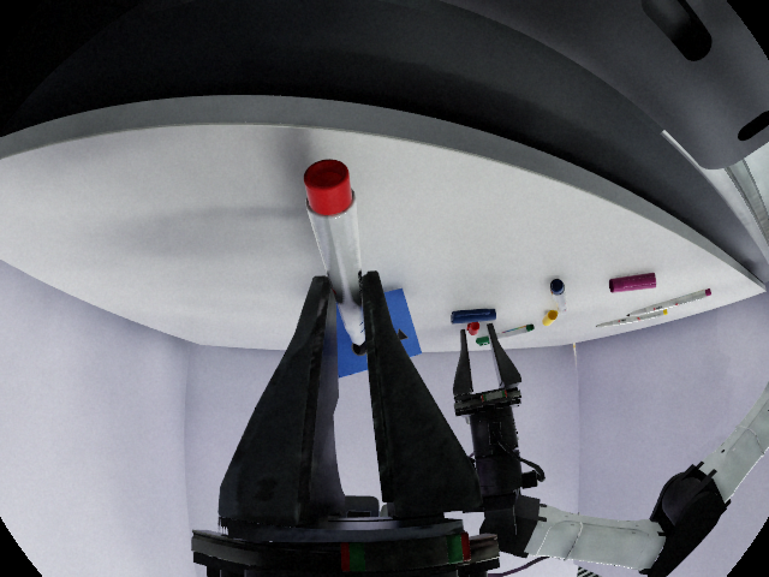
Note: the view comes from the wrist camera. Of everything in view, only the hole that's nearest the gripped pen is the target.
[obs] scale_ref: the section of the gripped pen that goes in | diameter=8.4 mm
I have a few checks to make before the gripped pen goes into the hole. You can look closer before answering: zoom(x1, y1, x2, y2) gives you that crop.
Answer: zoom(300, 280, 430, 410)
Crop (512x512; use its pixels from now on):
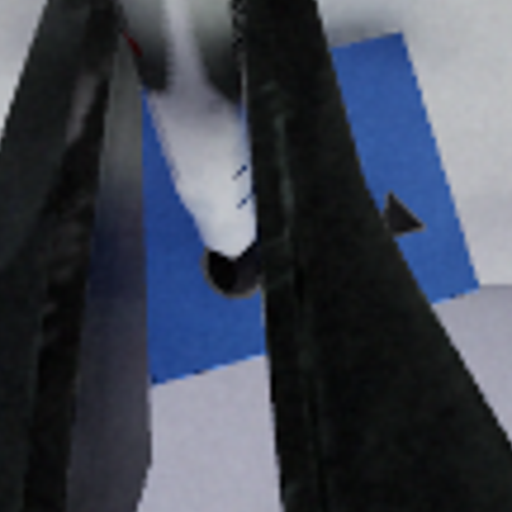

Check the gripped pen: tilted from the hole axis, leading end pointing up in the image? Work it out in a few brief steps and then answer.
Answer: Leading end at (234, 253)
50 mm back along its center line: (211, 147)
If it were straight, that would be at (316, 209)
The difference has a component of 60.1 px up in the image
At about 8.88 px/mm, that's 60.1 / 8.88 = 6.8 mm
Its rear end leans asin(6.8 / 50) = 8° that way, so its leading end points down in the image
So: No

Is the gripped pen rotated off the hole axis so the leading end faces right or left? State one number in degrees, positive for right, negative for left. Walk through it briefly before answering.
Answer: Leading end at (234, 253)
50 mm back along its center line: (211, 147)
If it were straight, that would be at (316, 209)
The difference has a component of 103.0 px left
At about 8.83 px/mm, that's 103.0 / 8.83 = 11.7 mm
Its rear end leans asin(11.7 / 50) = 14° that way, so its leading end points right
So: 14

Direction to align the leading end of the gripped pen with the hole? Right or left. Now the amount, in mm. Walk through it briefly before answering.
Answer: Leading end at (234, 253), hole at (236, 264)
Gap along the axis ≈ 2.6 mm
Pushed straight in, it lands at (230, 254)
Its miss has a component of 5.3 px left
Scale that way ≈ 6.46 px/mm
Offset = 5.3 / 6.46 = 0.8 mm
So: 0.8 mm right

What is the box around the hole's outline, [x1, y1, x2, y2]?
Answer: [206, 235, 265, 294]

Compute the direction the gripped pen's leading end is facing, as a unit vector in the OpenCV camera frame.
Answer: [-0.02, 0.41, 0.91]

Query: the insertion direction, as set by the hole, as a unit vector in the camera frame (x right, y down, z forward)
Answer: [-0.26, 0.27, 0.93]
